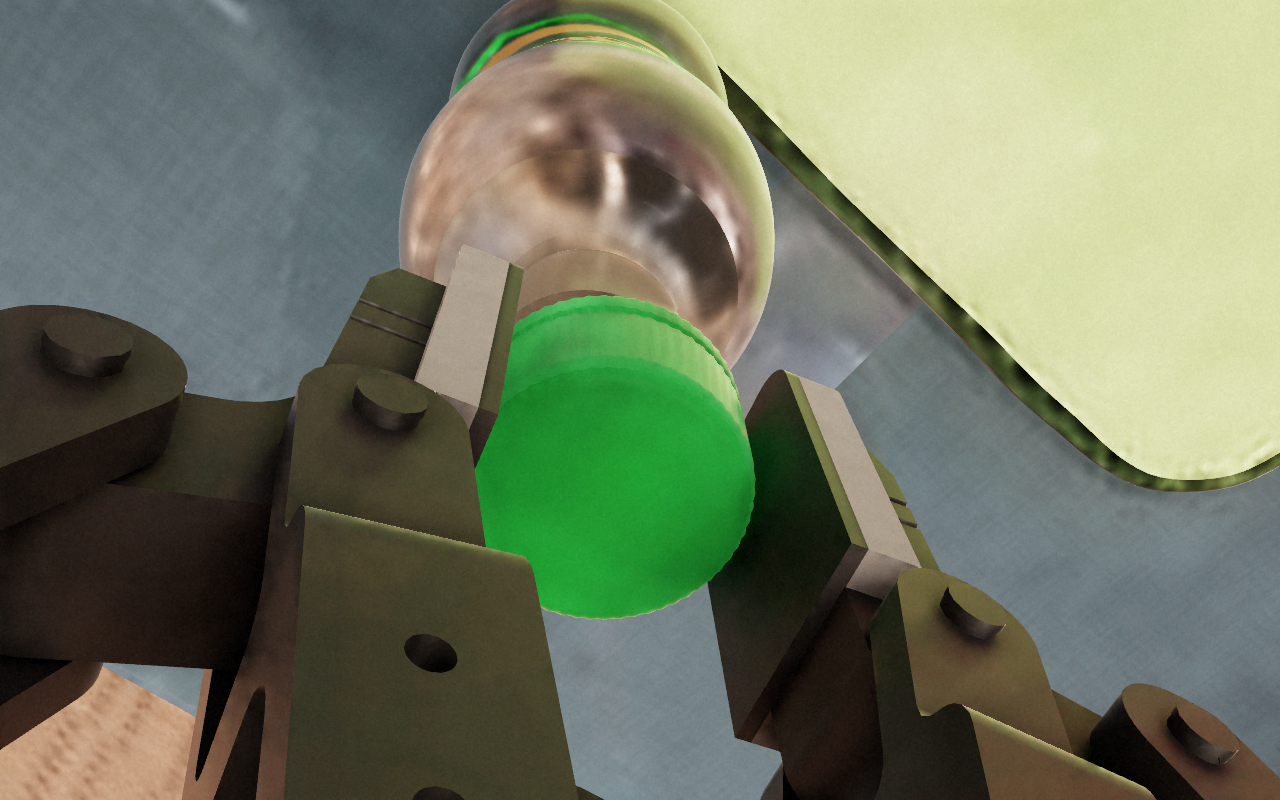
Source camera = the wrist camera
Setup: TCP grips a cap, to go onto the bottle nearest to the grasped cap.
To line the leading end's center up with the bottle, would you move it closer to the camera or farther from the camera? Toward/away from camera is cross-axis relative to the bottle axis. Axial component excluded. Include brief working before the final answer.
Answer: Leading end at (603, 422), bottle at (585, 387)
Gap along the axis ≈ 14.6 mm
Pushed straight on, it lands at (602, 367)
Its miss has a component of 19.6 px closer to the camera
Scale that way ≈ 7.36 px/mm
Offset = 19.6 / 7.36 = 2.7 mm
=> Farther

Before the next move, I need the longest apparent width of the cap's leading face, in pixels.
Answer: 274

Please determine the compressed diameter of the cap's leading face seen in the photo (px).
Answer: 244

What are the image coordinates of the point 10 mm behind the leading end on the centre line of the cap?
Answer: (604, 465)

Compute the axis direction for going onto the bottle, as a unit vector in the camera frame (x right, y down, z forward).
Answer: [-0.03, -0.44, 0.90]

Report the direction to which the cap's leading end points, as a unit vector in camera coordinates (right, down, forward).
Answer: [-0.05, -0.43, 0.90]

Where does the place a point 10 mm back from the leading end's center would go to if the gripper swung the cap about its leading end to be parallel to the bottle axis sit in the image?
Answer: (603, 466)
